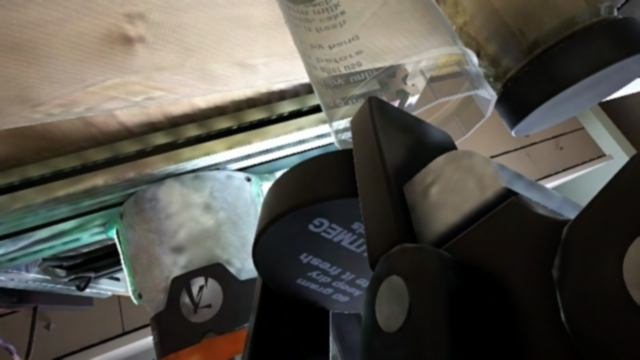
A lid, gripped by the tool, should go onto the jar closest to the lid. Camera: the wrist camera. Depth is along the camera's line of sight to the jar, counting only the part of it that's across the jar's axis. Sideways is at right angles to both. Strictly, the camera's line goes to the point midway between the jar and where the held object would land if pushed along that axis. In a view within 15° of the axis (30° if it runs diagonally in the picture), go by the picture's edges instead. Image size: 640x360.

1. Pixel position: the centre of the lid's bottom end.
[358, 222]

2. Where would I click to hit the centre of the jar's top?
[420, 141]

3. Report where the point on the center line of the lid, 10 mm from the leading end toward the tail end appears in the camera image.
[360, 255]

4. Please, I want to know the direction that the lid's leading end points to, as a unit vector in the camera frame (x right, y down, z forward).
[0.04, -0.69, 0.72]

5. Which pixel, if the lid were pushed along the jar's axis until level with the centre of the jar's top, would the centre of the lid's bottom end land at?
[335, 169]

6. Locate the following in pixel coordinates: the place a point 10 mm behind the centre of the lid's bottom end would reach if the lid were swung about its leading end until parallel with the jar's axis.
[373, 259]

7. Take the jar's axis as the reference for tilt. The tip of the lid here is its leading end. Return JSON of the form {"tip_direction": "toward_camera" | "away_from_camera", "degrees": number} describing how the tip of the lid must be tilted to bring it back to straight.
{"tip_direction": "toward_camera", "degrees": 32}

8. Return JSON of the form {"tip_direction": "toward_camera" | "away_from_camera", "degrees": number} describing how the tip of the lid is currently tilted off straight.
{"tip_direction": "away_from_camera", "degrees": 32}

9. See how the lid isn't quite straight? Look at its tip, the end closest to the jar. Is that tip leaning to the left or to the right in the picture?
Right

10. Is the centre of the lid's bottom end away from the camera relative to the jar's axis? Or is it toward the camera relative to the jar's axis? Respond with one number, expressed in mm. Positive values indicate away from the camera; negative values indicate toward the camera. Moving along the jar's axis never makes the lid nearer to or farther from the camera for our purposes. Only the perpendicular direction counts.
-10.5

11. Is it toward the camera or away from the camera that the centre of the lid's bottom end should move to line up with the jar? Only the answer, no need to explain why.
away
